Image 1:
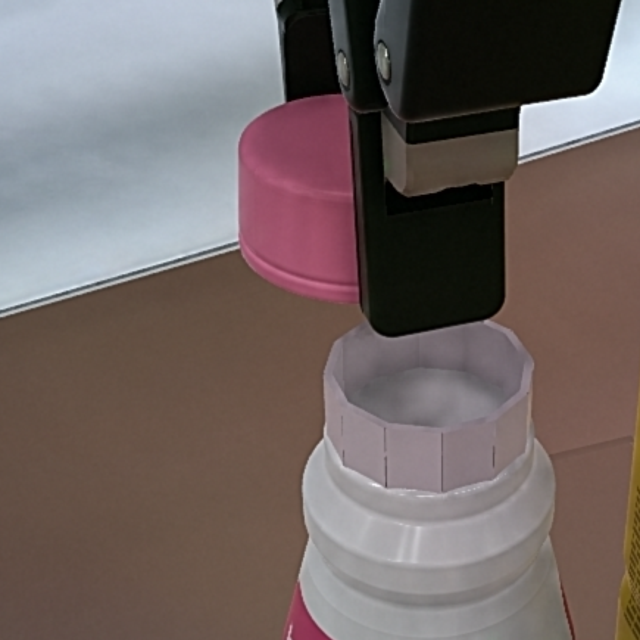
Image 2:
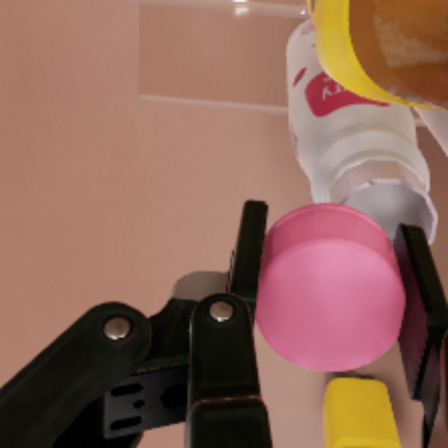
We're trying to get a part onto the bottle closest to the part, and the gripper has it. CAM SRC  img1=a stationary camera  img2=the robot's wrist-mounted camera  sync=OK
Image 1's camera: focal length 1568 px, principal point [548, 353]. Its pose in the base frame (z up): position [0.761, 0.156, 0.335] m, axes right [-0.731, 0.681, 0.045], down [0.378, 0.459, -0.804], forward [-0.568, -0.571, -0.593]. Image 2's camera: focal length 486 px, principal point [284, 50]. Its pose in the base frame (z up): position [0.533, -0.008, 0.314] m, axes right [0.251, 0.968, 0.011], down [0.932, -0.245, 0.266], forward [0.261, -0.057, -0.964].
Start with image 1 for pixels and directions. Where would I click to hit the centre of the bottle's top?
[429, 367]
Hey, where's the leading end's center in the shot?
[361, 245]
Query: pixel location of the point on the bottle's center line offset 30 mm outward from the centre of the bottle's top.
[429, 206]
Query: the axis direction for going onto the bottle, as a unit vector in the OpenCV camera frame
[-0.04, 0.80, 0.59]
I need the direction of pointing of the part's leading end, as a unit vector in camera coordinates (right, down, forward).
[-0.08, 0.84, 0.53]
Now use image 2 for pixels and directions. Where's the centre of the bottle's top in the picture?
[384, 225]
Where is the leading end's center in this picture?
[326, 262]
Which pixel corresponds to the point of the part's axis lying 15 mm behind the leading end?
[328, 299]
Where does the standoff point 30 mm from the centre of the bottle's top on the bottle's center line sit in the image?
[408, 298]
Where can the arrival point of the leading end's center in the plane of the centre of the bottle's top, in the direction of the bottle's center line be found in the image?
[322, 235]
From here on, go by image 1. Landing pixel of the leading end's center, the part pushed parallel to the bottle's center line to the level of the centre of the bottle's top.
[363, 309]
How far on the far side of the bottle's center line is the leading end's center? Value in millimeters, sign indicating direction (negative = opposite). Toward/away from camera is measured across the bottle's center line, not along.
16.5
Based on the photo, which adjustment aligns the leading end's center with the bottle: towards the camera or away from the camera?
Towards
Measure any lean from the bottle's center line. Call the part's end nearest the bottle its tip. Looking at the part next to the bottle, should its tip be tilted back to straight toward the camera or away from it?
Its tip should be tilted back away from the camera.
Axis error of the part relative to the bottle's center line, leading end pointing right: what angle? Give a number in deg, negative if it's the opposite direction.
-2
